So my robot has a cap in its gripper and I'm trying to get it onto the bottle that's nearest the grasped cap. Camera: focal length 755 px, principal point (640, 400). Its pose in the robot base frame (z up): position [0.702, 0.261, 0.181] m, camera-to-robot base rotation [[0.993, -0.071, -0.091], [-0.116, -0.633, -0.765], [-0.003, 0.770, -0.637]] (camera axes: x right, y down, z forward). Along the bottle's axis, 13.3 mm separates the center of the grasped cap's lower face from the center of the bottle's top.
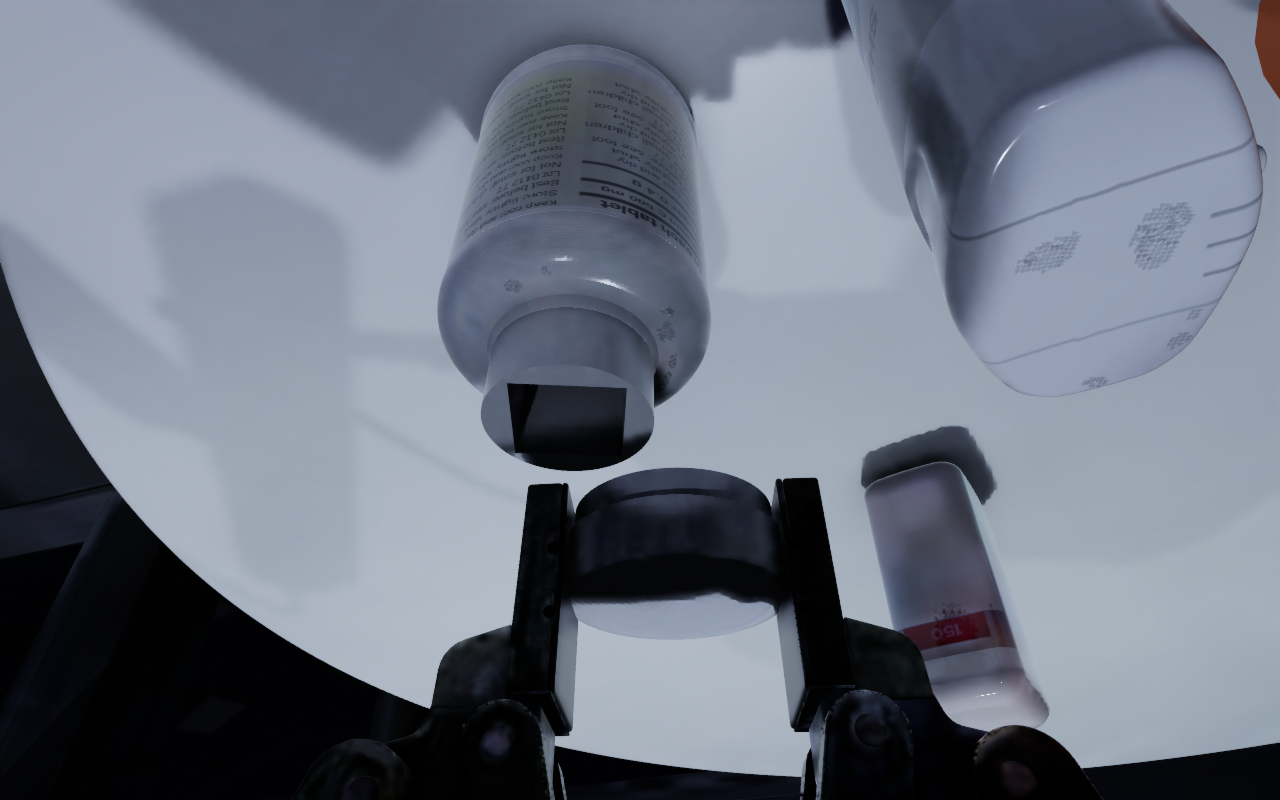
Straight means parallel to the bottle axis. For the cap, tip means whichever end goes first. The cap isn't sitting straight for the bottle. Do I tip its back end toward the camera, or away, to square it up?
Toward
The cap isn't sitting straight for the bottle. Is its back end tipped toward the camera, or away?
Away
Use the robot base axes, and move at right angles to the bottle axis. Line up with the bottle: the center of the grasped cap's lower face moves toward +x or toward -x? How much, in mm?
18 mm -x
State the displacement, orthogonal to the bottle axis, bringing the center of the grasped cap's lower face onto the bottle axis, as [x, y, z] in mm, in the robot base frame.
[-18.1, 14.2, 0.0]
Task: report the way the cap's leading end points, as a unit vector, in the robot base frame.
[0.00, 0.06, -1.00]
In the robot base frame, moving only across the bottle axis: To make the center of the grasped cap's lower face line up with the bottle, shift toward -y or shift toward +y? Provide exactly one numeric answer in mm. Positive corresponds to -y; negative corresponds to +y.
-14
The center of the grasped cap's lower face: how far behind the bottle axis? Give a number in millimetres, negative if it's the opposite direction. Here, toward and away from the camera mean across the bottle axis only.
+11
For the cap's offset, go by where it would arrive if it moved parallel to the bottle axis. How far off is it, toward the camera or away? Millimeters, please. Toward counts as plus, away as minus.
-11 mm
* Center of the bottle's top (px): (568, 422)
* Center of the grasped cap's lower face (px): (673, 518)
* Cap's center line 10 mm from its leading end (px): (674, 568)
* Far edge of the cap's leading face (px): (666, 559)
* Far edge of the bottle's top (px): (571, 471)
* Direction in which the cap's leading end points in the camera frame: [-0.01, -0.81, 0.59]
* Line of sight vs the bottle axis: 52°
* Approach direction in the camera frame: [0.00, -0.77, 0.64]
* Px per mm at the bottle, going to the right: 5.4
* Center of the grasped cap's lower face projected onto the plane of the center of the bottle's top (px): (671, 459)
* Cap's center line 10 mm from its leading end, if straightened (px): (674, 566)
